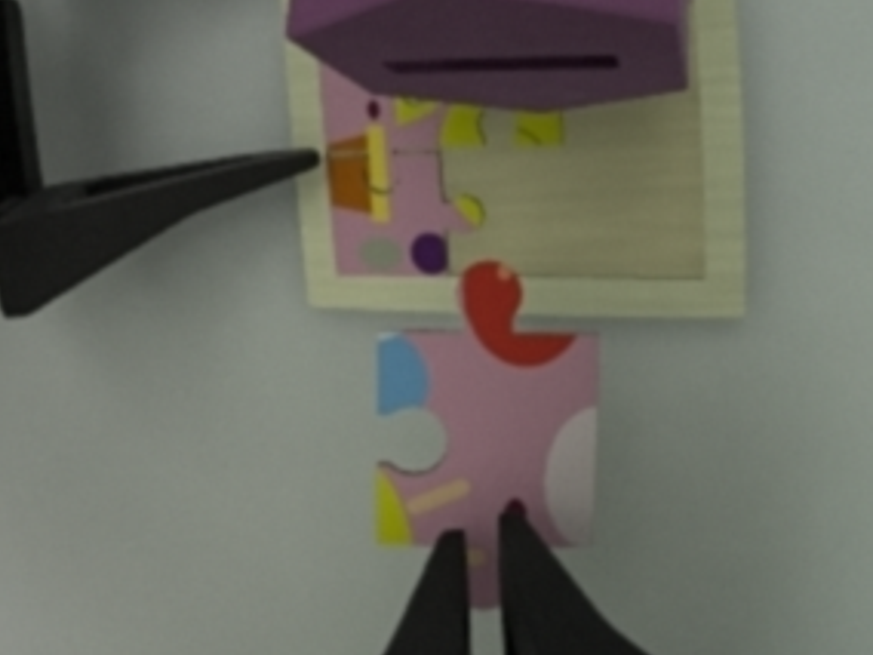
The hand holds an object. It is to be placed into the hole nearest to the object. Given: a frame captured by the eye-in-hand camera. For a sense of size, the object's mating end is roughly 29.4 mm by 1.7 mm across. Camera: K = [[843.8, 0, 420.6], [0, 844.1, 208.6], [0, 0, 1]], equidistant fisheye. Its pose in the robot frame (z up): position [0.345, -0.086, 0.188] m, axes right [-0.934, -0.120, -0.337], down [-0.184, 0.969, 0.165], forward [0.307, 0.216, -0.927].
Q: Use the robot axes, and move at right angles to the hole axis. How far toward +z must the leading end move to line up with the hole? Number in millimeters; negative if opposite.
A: -2.9
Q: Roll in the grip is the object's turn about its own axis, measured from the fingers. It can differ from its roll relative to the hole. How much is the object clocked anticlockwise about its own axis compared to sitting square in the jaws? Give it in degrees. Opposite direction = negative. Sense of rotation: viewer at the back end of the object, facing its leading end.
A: 1
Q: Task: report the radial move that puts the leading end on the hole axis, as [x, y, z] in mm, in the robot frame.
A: [0.7, 1.0, -2.9]
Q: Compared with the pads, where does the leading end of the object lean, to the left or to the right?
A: right
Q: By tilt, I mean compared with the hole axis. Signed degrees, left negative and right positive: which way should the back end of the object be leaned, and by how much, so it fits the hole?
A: -4°
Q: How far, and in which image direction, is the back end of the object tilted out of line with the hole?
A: 4° to the right
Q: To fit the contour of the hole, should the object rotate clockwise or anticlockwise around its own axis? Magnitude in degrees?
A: 18 degrees anticlockwise
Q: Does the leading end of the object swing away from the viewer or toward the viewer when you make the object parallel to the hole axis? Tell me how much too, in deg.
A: 3 degrees away
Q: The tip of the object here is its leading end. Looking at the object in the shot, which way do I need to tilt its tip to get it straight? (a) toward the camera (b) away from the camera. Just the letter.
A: b
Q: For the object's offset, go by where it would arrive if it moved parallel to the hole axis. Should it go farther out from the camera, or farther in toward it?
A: Farther out from the camera, 3.1 mm.
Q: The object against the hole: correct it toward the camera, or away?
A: away
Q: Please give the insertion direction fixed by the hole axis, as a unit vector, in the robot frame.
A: [0.16, -0.94, -0.29]
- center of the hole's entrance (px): (498, 64)
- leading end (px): (488, 259)
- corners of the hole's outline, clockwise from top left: (379, 62), (615, 55), (620, 68), (395, 73)
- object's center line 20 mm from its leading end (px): (488, 409)
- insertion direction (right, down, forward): [0.07, -0.99, 0.12]
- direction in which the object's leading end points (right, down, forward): [0.00, -1.00, 0.07]
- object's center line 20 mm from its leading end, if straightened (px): (478, 410)
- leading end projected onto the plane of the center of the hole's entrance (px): (499, 57)
